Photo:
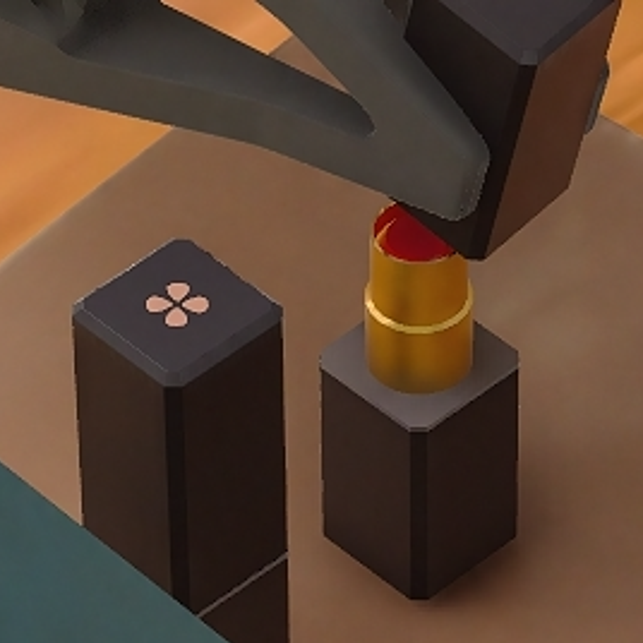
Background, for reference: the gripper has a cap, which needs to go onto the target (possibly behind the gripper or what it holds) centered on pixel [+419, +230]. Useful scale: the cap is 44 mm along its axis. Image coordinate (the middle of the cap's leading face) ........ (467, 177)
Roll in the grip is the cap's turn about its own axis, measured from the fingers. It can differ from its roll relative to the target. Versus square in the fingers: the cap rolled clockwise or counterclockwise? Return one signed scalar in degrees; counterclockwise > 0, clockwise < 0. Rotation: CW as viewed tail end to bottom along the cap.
+5

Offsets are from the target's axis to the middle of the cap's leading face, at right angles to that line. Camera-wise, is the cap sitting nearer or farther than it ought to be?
farther

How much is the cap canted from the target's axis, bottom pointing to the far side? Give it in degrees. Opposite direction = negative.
+10

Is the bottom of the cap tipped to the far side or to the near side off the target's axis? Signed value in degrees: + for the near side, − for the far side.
-10

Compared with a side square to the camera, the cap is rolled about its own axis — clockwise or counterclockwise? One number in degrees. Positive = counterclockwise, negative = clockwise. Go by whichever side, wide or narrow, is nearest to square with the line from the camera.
-29

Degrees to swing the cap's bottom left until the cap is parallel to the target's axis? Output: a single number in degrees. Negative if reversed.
-9

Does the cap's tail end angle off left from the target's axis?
no
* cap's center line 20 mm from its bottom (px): (492, 86)
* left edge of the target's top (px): (369, 230)
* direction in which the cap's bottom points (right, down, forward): [-0.13, 0.55, 0.82]
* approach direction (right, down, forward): [0.02, 0.69, 0.72]

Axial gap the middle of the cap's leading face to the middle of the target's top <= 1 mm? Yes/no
no
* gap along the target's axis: 9 mm
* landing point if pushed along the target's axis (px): (467, 224)
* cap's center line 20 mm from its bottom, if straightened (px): (468, 65)
